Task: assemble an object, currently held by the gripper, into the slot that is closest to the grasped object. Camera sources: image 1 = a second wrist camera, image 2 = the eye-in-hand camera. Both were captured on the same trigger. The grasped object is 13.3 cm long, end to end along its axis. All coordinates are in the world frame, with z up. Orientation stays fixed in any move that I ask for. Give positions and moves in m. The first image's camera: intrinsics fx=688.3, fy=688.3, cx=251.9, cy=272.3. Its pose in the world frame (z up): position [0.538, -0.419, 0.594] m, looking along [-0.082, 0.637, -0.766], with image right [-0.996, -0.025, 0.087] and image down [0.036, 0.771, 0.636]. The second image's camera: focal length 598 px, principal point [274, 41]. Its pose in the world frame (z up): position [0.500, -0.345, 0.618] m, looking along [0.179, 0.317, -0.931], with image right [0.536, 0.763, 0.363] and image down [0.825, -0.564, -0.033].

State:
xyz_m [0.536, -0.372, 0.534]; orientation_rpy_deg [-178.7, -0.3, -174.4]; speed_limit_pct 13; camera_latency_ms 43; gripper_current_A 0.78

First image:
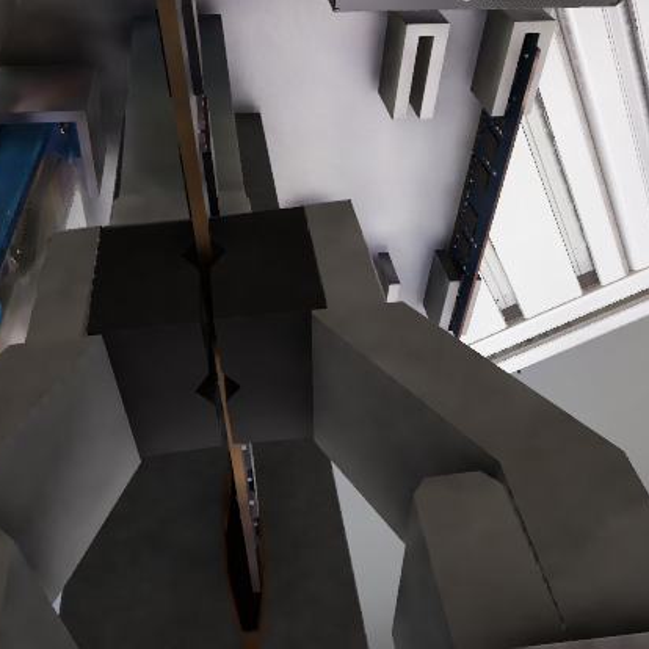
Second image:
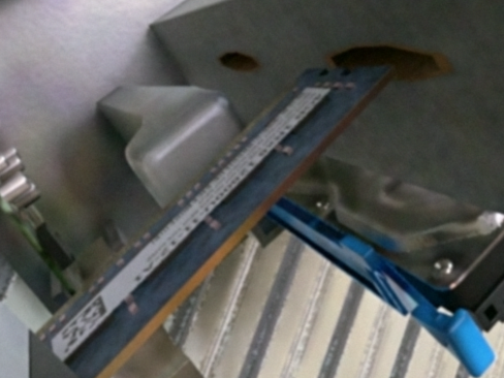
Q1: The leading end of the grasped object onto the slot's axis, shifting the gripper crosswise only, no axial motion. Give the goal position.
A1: [0.537, -0.372, 0.537]
